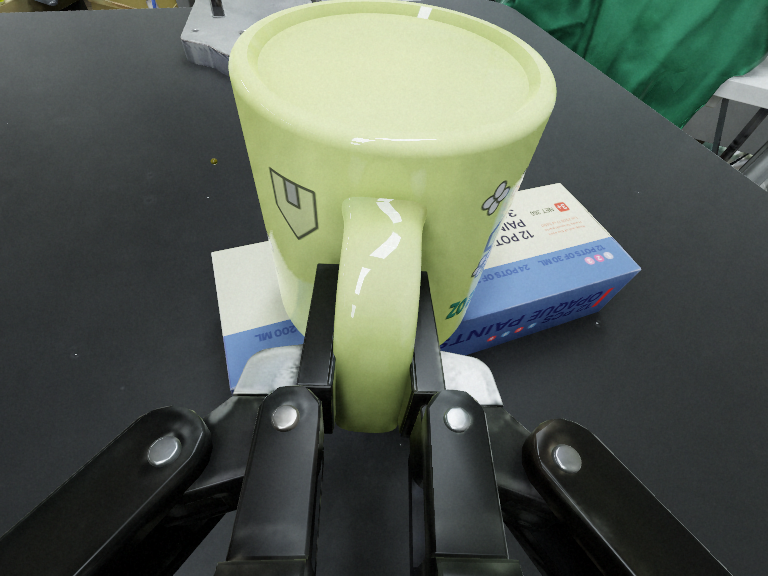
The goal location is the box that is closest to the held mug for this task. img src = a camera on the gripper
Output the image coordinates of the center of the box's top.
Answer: (436, 260)

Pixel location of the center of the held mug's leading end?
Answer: (375, 279)

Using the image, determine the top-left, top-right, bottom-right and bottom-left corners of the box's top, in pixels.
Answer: (209, 250), (561, 181), (645, 268), (228, 391)

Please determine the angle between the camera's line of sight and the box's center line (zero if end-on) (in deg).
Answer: 42.4°

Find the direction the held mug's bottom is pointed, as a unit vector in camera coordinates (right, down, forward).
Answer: [-0.07, 0.60, 0.80]

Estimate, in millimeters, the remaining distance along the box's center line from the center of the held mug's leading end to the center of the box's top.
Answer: 1 mm

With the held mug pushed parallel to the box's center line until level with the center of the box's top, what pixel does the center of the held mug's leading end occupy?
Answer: (375, 281)

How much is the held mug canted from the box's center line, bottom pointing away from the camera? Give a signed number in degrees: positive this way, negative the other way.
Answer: -0.3

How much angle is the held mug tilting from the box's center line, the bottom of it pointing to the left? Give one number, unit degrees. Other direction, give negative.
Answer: -0.3

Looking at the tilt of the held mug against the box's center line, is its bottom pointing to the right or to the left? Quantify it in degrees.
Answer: right, 0.3°

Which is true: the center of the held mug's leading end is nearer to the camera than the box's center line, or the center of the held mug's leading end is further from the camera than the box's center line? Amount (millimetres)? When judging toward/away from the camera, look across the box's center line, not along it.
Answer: nearer, 20 mm

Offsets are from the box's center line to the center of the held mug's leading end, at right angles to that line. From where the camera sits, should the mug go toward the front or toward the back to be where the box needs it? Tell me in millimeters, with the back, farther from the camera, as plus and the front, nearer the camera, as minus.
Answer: +20 mm

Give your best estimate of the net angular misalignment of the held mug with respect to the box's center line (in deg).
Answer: 0.4°
